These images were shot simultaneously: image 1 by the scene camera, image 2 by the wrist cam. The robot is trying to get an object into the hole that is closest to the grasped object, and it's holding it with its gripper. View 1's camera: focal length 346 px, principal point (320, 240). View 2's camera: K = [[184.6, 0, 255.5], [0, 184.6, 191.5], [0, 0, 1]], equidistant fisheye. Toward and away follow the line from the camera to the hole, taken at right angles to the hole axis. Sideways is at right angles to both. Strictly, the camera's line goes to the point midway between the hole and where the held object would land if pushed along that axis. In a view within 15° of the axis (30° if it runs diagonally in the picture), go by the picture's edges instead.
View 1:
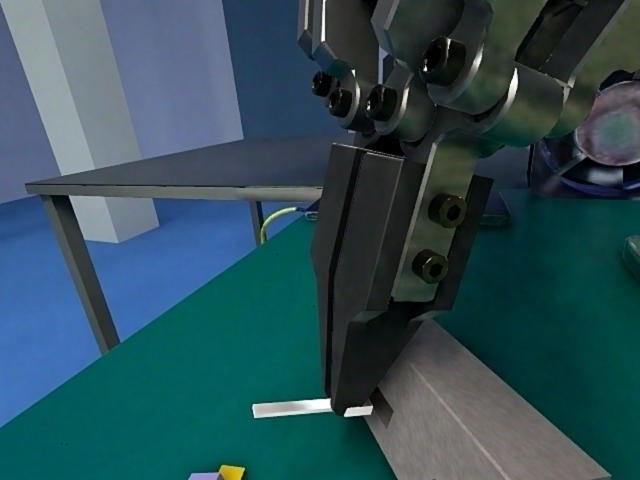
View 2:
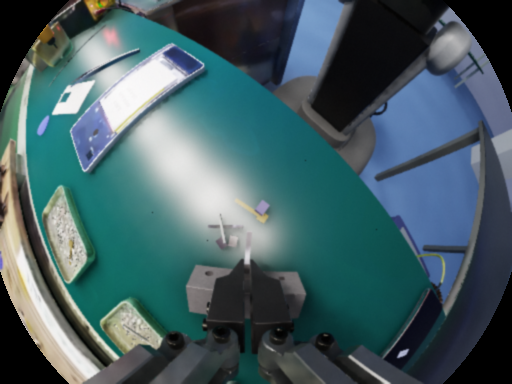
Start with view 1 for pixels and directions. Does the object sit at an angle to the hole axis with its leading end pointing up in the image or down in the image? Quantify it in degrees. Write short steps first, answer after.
Leading end at (365, 399)
20 mm back along its center line: (288, 405)
If it were straight, that would be at (289, 401)
The difference has a component of 3.8 px down in the image
At about 4.83 px/mm, that's 3.8 / 4.83 = 0.8 mm
Its rear end leans asin(0.8 / 20) = 2° that way, so its leading end points up in the image
=> up, 2°
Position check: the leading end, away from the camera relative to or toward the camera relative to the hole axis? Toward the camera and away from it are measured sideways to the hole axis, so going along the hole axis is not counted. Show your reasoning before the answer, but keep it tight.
View 1: leading end at (365, 399), hole at (380, 405)
View 2: leading end at (246, 272), hole at (245, 277)
Let g be the gap along the axis, d the offset away from view 1's camera, and s the offset downward in view 1
s ≈ -1.3 mm
In view 1 it looks 3.5 mm out along the axis: 0.84 g + 0.54 d = 3.5
In view 2 it looks -0.1 mm across the axis (right is positive): 0.7 d - 0.71 s = -0.1
Solving: g = 5.1 mm, d = -1.5 mm
=> toward
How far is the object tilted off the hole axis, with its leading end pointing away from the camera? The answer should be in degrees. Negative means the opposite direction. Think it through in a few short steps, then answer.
If it were straight, the object would be seen about 60° from end-on
It's seen about 62° from end-on
Its rear end leans 62 - 60 = 2° away from the camera, so its leading end points toward the camera
=> -2
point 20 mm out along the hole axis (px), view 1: (308, 407)
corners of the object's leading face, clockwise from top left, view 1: (360, 385), (373, 405), (370, 414), (358, 393)
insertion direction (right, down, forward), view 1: [0.92, 0.15, 0.37]
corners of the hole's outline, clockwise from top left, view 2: (238, 274), (253, 275), (253, 280), (237, 279)
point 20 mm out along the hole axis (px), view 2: (248, 251)
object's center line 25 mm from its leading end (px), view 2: (249, 236)
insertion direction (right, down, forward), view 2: [-0.10, 0.98, 0.18]
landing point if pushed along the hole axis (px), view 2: (245, 278)
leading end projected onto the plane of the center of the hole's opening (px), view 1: (383, 399)
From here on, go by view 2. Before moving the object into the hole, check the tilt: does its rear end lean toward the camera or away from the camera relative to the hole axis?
away
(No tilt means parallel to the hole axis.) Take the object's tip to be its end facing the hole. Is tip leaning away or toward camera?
toward
